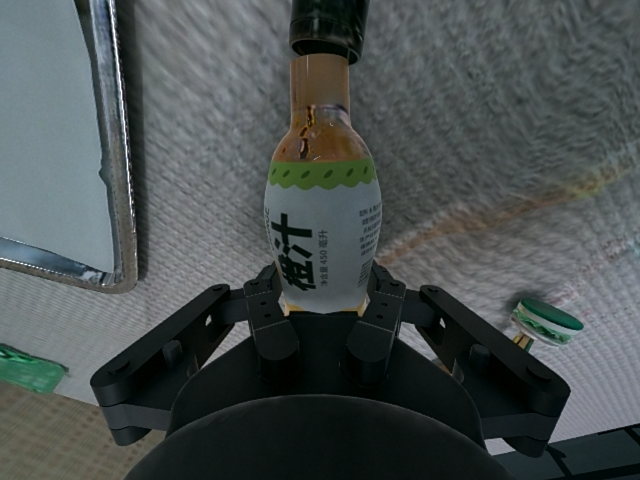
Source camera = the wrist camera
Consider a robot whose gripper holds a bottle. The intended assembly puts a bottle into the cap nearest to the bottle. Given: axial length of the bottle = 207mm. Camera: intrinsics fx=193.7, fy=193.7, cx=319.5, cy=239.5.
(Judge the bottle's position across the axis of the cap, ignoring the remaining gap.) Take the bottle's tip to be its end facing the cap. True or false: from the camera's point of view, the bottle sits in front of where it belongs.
False

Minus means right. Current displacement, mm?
2.2 mm

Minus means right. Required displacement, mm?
-2.2 mm

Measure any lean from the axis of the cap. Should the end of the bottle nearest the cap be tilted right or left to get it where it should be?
right

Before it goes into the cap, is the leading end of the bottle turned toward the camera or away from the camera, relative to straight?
away

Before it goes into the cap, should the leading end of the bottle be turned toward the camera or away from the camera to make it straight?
toward

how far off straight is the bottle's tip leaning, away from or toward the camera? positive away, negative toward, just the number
+2°
